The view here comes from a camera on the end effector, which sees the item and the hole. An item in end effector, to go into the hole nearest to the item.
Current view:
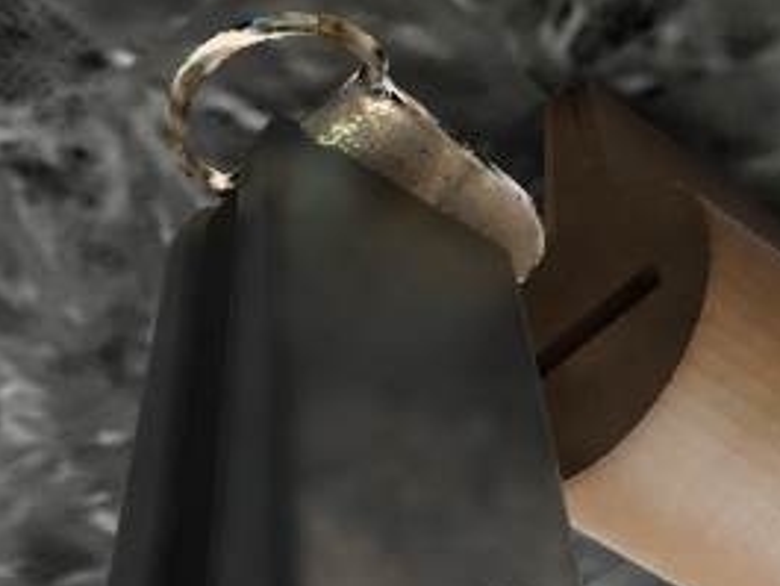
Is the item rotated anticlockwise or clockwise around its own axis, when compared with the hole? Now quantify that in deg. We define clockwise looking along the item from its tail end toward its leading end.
1° clockwise
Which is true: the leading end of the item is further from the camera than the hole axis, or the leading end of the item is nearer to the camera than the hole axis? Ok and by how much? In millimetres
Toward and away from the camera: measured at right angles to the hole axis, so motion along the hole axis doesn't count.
0.2 mm nearer
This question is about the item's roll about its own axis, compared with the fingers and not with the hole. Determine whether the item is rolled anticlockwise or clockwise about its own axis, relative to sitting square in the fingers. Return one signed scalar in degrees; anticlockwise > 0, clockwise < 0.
-7
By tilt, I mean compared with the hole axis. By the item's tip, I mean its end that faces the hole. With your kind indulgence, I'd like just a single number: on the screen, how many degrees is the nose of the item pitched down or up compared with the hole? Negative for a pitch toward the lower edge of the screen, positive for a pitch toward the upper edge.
-5°
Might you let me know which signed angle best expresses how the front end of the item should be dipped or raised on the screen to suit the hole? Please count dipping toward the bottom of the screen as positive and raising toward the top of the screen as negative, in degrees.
-5°
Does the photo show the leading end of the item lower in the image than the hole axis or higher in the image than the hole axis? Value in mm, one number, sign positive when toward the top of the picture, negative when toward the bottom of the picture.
-0.6
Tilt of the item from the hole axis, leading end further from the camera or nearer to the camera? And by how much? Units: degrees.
1° nearer
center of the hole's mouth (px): (586, 329)
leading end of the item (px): (507, 288)
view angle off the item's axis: 62°
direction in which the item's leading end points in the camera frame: [0.70, 0.59, 0.41]
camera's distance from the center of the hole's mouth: 15.2 cm
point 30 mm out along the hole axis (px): (276, 131)
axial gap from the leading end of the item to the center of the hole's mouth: 7.8 mm
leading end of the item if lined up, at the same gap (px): (510, 281)
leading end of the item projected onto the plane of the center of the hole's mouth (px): (583, 336)
